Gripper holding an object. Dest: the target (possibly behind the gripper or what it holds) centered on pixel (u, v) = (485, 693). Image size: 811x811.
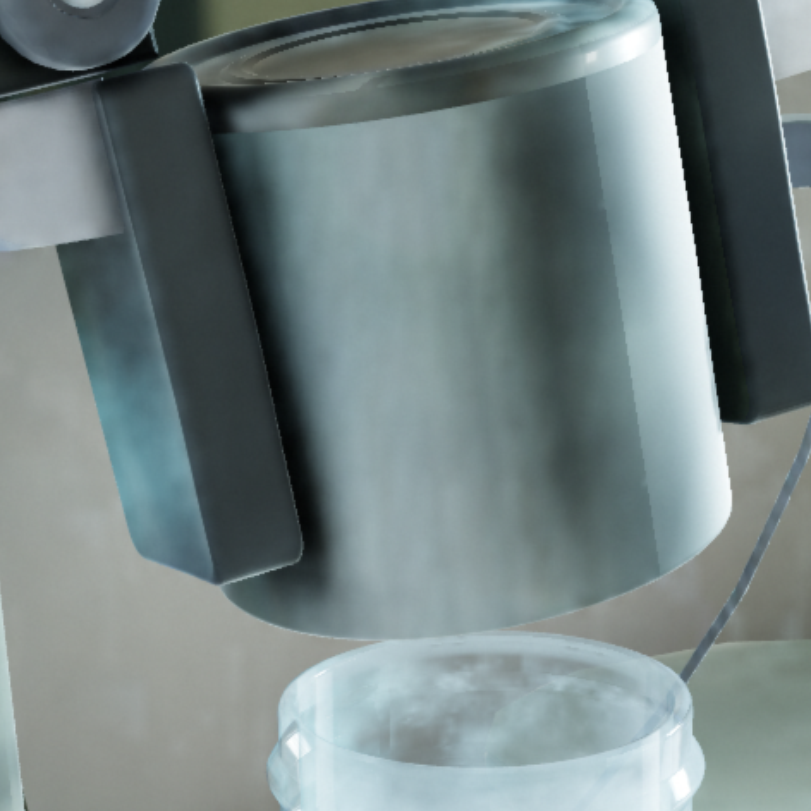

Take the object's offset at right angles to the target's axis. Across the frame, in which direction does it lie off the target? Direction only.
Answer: left

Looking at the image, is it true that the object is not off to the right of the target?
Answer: Yes

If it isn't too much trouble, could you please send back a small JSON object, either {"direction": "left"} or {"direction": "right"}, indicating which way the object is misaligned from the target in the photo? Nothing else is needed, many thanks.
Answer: {"direction": "left"}

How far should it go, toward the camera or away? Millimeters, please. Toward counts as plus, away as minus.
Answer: +3 mm

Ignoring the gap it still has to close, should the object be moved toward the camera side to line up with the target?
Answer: Yes

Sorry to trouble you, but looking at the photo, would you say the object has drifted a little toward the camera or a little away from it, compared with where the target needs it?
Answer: away

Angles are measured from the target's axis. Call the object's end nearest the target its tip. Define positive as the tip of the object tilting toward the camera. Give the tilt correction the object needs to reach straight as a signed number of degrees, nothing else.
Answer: 4

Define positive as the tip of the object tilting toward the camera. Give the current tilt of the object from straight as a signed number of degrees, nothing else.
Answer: -4

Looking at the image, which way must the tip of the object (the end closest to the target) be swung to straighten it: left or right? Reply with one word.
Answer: left
